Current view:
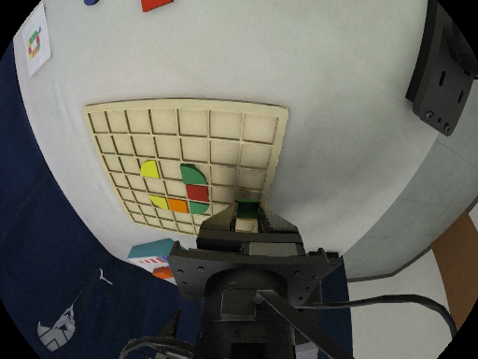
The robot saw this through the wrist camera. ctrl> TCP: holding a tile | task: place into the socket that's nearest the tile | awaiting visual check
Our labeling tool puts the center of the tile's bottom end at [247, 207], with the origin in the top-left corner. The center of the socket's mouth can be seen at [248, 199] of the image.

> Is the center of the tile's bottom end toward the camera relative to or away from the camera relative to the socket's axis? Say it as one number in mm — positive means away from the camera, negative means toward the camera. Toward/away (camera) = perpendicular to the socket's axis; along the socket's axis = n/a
0.2
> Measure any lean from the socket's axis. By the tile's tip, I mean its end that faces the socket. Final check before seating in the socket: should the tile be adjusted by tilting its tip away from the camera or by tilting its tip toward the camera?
It should be adjusted by tilting its tip 7° toward the camera.
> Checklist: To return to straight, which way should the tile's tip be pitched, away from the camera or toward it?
The tip should be pitched 7° toward the camera.
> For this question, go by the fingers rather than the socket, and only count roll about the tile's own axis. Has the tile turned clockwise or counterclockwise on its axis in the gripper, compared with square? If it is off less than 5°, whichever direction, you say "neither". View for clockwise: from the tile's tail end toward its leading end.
neither
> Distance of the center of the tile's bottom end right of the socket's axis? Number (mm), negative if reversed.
-0.1
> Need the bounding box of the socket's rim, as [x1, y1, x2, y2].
[235, 189, 262, 208]
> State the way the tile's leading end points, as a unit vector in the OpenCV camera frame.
[0.04, -0.57, 0.82]
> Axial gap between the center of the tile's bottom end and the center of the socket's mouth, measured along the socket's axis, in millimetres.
11.5 mm
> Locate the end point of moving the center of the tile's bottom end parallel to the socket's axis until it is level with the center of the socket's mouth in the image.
[248, 199]
